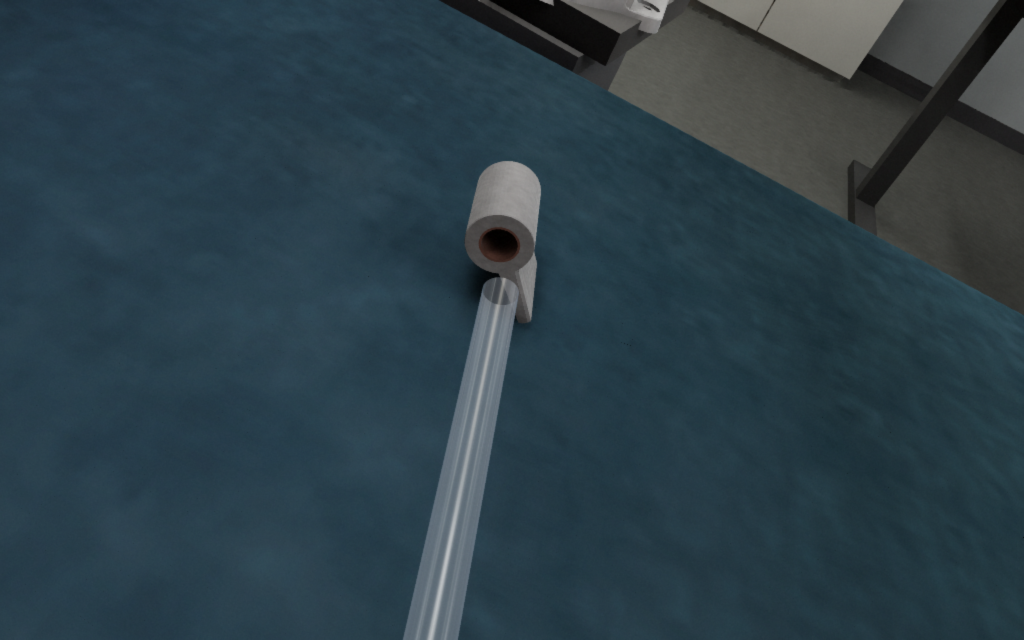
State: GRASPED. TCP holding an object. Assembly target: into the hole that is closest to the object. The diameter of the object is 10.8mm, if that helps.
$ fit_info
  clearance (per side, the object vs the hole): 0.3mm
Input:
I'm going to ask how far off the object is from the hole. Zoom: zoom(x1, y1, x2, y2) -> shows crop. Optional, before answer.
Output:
zoom(390, 200, 620, 430)
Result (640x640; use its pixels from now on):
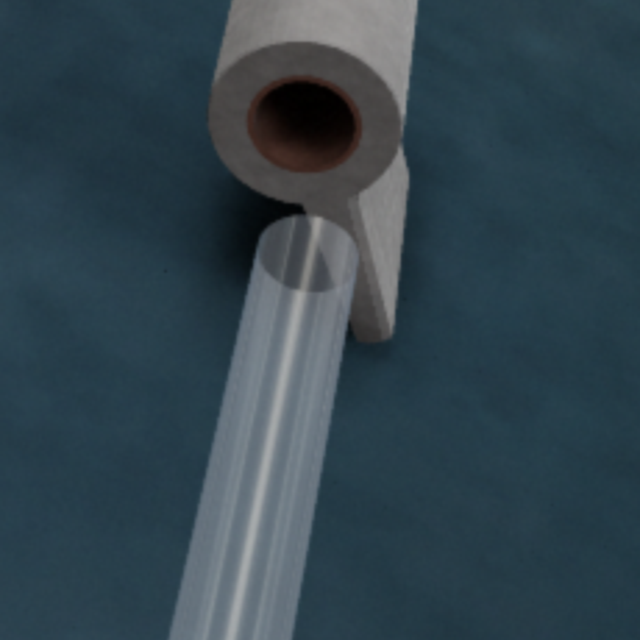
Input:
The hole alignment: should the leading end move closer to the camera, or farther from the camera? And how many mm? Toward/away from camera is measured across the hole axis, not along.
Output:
closer, 3 mm
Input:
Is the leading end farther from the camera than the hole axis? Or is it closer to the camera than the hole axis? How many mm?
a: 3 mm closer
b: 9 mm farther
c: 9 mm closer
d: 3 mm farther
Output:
d
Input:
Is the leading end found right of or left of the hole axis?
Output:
right
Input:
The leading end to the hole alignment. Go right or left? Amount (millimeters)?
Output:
left, 3 mm
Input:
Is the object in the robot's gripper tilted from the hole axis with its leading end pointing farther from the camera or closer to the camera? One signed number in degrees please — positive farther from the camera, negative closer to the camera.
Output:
-5
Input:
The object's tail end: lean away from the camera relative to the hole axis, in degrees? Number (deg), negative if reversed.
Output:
5
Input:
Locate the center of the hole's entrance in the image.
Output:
(304, 125)
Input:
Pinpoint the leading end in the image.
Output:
(308, 254)
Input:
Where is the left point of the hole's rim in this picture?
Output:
(253, 116)
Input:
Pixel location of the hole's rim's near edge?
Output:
(311, 82)
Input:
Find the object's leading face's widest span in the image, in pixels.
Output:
102 px
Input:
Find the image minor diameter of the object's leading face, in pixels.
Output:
76 px
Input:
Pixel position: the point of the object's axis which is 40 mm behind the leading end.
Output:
(251, 533)
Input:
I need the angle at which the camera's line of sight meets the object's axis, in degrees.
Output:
42°
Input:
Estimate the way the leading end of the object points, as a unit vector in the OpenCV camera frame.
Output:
[0.12, -0.68, 0.72]
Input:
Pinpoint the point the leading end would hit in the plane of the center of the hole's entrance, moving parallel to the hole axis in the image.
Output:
(324, 150)
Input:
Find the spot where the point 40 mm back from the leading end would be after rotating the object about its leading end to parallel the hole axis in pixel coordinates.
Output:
(267, 508)
